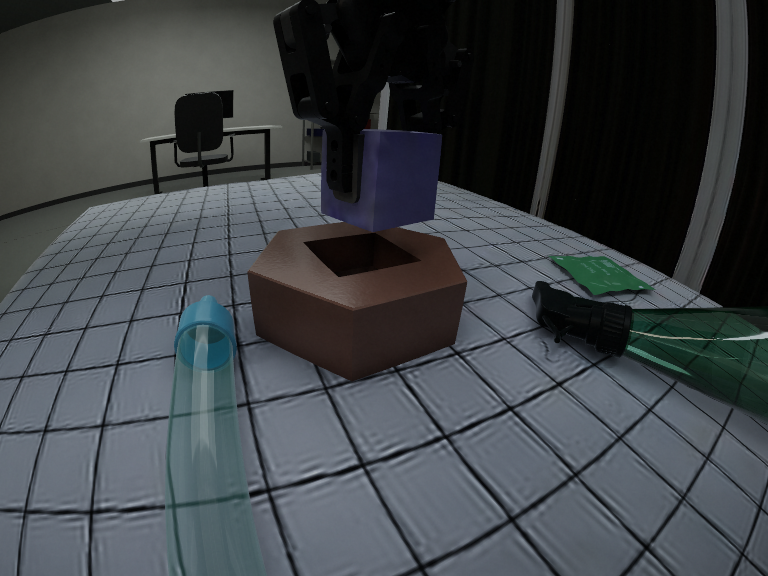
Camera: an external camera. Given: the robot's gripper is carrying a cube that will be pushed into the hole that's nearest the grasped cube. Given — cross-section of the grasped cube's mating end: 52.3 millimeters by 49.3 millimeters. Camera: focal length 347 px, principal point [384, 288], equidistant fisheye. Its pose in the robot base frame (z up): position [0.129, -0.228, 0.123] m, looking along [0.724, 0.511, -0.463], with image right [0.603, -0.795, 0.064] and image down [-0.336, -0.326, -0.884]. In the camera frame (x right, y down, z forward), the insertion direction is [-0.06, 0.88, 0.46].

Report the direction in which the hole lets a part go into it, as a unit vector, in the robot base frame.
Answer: [0.00, 0.00, -1.00]

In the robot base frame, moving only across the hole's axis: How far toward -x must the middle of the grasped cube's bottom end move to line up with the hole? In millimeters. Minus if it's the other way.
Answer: +10.9

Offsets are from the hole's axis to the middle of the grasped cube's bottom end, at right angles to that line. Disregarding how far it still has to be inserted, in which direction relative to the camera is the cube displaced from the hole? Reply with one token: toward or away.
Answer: away

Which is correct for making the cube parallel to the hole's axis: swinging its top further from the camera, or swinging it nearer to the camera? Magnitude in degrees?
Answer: nearer, 2°

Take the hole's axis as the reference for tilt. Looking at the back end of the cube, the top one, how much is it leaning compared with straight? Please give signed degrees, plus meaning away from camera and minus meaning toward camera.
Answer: +2°

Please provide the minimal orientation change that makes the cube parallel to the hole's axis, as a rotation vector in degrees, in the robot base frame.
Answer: [2, 0, 0]

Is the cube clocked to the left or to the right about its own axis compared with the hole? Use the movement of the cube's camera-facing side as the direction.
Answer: right

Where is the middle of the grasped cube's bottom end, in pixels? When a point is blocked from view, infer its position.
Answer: [376, 215]

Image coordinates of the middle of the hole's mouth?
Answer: [359, 250]

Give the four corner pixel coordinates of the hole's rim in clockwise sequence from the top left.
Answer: [302, 242], [374, 231], [422, 261], [338, 277]

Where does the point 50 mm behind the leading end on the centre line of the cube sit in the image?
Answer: [379, 134]

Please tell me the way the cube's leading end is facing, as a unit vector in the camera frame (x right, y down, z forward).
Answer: [-0.04, 0.90, 0.44]

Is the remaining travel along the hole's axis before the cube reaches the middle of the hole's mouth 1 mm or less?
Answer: no

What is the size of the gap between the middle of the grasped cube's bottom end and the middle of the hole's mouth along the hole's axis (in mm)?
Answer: 21.4 mm

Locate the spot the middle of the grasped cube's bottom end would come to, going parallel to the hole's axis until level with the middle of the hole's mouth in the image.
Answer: [374, 247]
